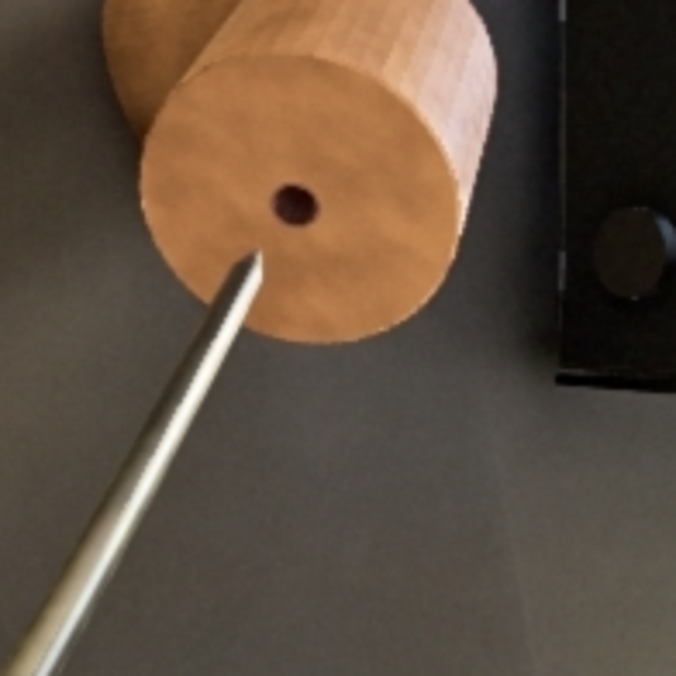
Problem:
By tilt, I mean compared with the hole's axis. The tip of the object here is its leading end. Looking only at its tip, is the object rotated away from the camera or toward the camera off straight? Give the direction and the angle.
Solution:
Away from the camera, 4.0°
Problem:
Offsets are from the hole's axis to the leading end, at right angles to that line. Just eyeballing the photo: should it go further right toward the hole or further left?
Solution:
It should go further right.
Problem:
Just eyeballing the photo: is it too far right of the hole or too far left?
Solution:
It's too far left.
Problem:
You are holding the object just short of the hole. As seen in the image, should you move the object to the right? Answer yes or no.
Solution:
Yes
